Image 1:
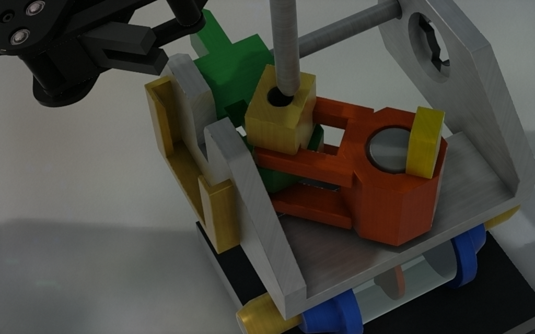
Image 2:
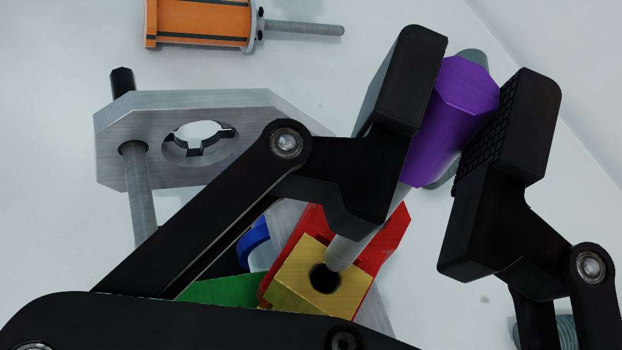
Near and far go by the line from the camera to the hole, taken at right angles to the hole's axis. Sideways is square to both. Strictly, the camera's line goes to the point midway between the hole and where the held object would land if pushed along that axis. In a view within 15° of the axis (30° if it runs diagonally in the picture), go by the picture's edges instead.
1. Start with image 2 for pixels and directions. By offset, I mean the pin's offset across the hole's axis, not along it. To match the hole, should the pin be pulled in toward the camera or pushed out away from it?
Pulled in

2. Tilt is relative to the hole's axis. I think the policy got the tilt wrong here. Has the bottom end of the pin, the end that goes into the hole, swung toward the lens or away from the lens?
away

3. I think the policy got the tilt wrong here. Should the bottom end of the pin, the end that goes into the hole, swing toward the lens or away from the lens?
toward
